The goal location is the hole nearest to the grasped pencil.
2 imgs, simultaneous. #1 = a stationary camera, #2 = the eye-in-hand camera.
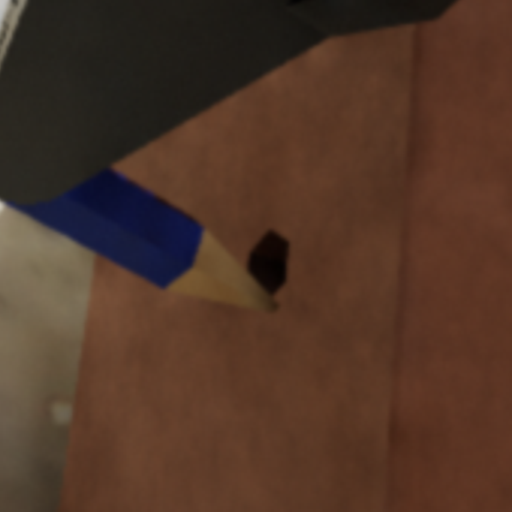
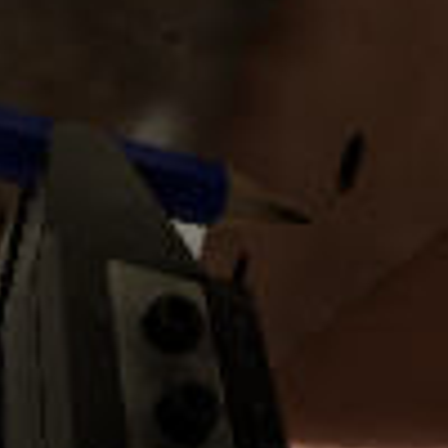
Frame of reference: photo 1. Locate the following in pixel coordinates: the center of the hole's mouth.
[266, 267]
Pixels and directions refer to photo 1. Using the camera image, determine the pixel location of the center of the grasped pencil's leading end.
[275, 307]
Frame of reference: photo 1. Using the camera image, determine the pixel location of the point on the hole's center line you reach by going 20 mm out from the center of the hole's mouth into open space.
[104, 228]
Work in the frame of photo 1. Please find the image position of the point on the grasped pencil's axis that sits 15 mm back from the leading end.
[164, 244]
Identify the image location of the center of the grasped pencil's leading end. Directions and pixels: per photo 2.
[308, 219]
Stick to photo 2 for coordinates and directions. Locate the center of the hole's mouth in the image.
[349, 163]
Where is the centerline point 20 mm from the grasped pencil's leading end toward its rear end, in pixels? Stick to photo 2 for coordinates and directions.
[166, 184]
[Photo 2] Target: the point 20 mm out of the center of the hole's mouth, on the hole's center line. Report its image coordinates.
[198, 116]
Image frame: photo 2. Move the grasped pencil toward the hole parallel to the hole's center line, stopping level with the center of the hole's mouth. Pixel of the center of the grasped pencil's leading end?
[326, 224]
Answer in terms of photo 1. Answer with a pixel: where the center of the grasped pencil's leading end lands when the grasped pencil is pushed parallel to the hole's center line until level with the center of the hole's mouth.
[294, 312]
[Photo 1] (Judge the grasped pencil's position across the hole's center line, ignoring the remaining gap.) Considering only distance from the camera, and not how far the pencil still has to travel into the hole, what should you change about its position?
Move it farther from the camera
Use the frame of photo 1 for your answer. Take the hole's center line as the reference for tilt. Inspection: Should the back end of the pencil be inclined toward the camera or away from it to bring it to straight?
The back end should be inclined 6° away from the camera.
